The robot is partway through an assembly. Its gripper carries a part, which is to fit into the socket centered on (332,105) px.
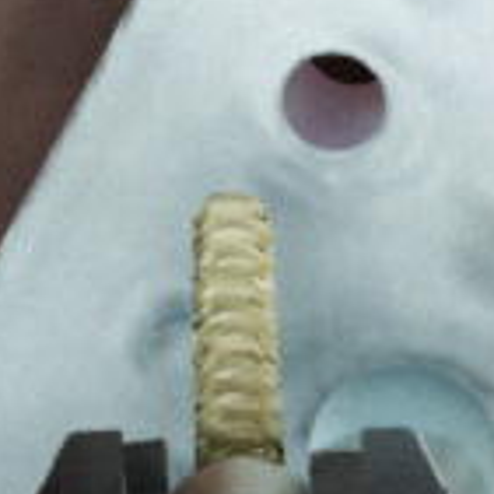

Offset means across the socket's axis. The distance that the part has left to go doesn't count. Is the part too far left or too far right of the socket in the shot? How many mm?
Left, 4 mm

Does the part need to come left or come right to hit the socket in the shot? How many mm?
Right, 4 mm

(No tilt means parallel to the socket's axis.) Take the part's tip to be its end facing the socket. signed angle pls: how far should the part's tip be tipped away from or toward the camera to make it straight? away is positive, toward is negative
+4.8°

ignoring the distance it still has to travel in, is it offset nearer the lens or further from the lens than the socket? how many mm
further from the lens, 8 mm

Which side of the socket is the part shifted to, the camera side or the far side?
The far side, 8 mm.

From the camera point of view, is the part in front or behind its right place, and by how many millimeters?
Behind, 8 mm

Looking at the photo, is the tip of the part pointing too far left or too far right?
It's pointing too far left.

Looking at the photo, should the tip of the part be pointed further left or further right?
It should be pointed further right.

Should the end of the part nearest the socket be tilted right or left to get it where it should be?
right
